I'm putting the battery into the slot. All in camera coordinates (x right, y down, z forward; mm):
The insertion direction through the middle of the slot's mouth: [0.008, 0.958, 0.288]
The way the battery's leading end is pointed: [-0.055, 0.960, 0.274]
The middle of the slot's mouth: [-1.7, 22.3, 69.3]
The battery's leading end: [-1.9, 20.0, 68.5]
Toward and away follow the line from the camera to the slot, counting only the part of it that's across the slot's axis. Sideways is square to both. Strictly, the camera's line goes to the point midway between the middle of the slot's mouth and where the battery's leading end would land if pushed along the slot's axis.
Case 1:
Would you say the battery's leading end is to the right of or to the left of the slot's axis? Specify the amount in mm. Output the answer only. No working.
0.3 mm left

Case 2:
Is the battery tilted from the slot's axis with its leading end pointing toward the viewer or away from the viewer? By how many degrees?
0.7° toward

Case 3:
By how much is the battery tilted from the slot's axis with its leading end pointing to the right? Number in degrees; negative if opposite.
-3.6
